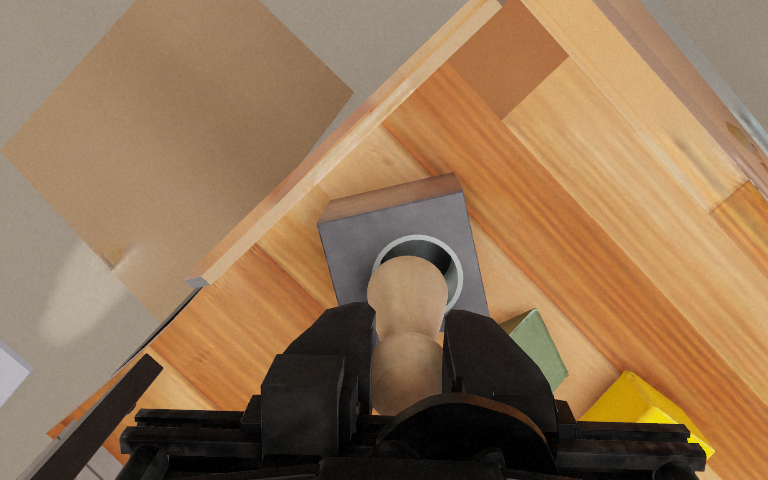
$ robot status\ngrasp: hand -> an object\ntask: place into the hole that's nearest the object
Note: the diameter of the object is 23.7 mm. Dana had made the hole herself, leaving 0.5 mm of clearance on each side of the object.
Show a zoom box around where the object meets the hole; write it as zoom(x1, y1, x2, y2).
zoom(260, 180, 560, 480)
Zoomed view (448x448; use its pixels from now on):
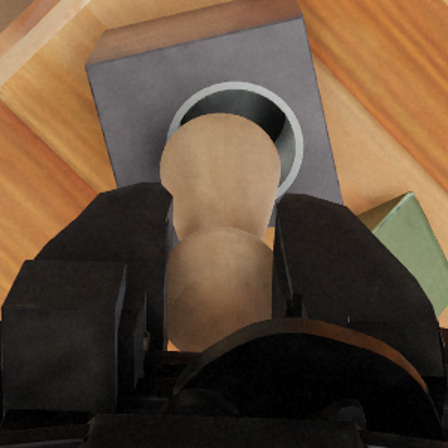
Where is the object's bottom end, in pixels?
(220, 169)
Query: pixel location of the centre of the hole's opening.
(234, 148)
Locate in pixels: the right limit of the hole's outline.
(295, 145)
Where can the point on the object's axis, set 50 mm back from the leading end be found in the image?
(221, 292)
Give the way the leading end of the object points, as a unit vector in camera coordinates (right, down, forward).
[0.03, -0.29, 0.96]
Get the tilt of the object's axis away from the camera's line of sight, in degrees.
21°
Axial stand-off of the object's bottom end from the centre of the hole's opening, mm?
7 mm
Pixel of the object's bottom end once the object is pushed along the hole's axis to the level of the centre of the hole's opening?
(220, 159)
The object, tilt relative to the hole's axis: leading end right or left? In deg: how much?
0°
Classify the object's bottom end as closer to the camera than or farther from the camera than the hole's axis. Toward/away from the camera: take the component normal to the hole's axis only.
Farther
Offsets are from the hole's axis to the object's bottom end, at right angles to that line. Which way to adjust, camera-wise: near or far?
Near.
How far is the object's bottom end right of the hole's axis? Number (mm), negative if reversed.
-3
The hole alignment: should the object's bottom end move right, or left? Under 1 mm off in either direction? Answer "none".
Right
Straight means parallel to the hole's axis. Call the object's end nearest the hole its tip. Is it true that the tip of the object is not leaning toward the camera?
No
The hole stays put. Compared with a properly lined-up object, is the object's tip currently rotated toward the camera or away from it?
The tip is rotated 3° toward the camera.
